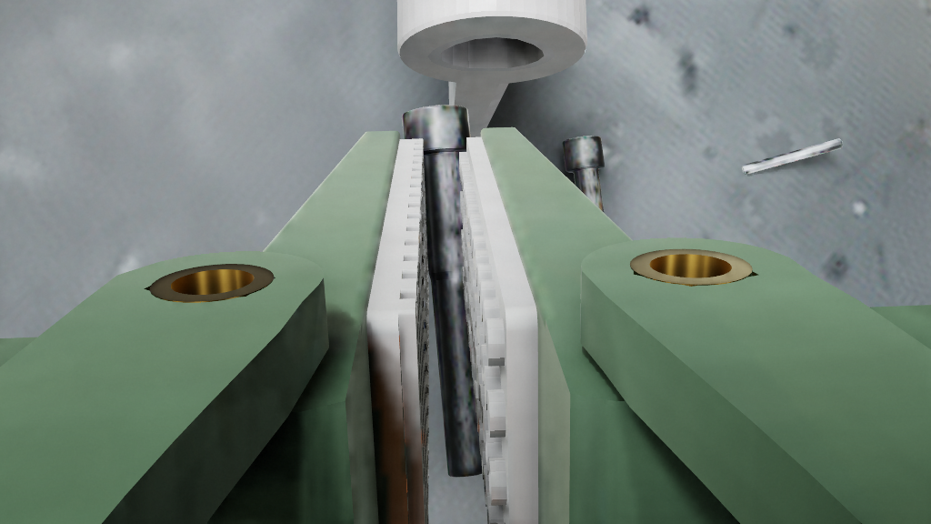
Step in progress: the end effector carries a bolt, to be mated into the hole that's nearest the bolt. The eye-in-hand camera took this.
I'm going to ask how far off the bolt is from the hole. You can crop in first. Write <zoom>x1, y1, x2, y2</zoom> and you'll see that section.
<zoom>230, 0, 620, 390</zoom>
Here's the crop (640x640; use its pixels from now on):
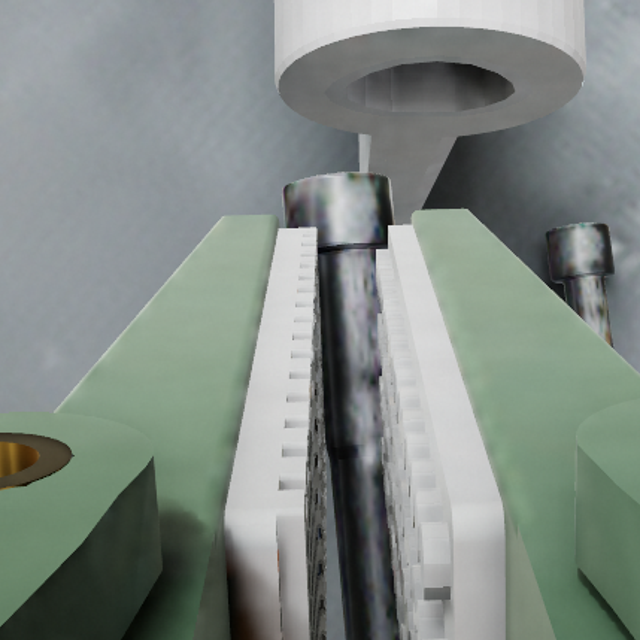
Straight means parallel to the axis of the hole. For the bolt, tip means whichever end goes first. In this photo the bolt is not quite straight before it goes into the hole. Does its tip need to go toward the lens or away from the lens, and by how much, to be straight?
Away from the lens, 4.7°
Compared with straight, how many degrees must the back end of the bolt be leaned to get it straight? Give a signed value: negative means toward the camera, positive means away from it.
-4.7°
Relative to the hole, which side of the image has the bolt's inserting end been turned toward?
Left
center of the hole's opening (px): (430, 87)
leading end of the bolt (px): (335, 179)
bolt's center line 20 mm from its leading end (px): (358, 415)
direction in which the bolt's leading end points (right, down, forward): [-0.10, -0.99, 0.06]
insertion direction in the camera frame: [-0.02, -0.99, 0.14]
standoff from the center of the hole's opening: 8 mm
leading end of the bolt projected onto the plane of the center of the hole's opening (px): (334, 89)
